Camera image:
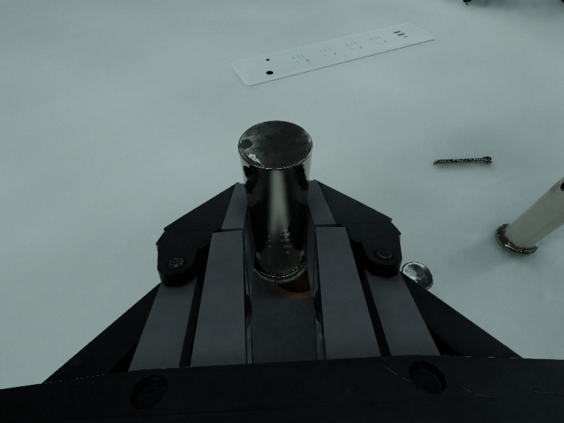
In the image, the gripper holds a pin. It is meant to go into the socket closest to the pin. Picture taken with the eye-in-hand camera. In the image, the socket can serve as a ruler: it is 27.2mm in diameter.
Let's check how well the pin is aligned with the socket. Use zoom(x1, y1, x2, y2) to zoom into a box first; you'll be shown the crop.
zoom(130, 90, 420, 380)
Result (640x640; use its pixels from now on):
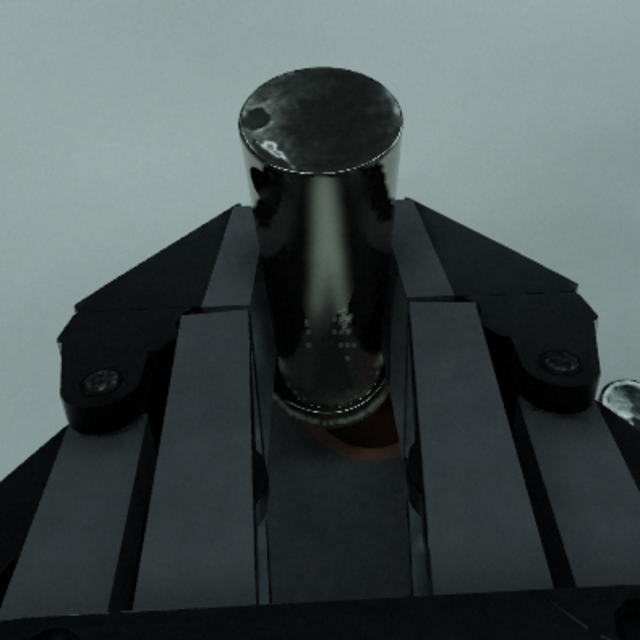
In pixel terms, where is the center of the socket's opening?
(369,388)
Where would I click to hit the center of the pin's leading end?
(330,369)
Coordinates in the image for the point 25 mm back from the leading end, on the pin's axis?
(327,300)
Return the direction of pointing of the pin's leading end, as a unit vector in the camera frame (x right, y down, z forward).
[0.01, 0.60, 0.80]
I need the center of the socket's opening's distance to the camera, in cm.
14.3 cm
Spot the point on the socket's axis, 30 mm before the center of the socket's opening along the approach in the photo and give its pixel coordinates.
(375,316)
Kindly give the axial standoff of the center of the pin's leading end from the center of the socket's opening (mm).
14.7
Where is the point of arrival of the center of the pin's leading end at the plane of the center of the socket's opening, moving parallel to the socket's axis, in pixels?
(330,401)
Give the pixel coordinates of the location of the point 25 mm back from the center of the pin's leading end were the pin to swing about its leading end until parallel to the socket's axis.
(328,299)
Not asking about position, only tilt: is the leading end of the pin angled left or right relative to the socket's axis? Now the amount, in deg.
0°
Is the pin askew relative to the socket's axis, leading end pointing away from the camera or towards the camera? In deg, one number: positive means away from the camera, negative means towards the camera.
0
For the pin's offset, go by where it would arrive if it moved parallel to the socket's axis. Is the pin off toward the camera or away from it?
toward
